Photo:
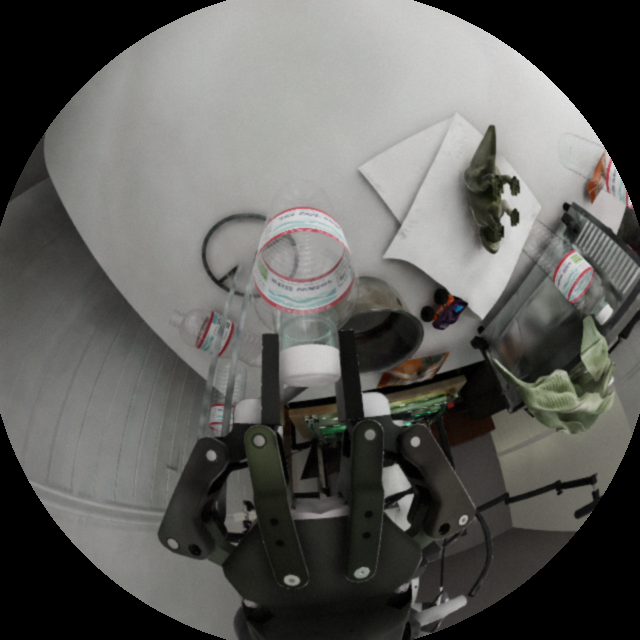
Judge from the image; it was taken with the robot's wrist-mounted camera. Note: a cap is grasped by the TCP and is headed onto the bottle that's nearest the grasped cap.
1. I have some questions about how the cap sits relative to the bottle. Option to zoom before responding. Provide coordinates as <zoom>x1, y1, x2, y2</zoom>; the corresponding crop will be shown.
<zoom>240, 280, 360, 400</zoom>
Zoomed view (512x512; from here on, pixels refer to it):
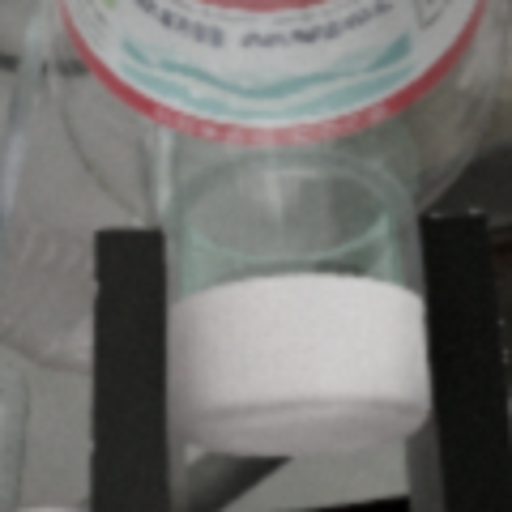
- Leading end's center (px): (295, 325)
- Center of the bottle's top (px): (288, 244)
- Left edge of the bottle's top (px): (159, 250)
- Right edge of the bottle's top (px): (418, 236)
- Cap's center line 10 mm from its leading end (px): (300, 419)
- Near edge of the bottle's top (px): (283, 154)
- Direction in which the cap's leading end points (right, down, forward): [-0.07, -0.88, 0.47]
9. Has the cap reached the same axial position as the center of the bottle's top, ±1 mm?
No
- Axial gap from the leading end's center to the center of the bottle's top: 10.6 mm
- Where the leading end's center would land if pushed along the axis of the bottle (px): (290, 244)
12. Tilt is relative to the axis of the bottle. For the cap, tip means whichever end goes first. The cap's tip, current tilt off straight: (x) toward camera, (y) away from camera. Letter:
x
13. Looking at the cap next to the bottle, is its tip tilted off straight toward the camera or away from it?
Its tip is tilted off toward the camera.
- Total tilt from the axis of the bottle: 14°
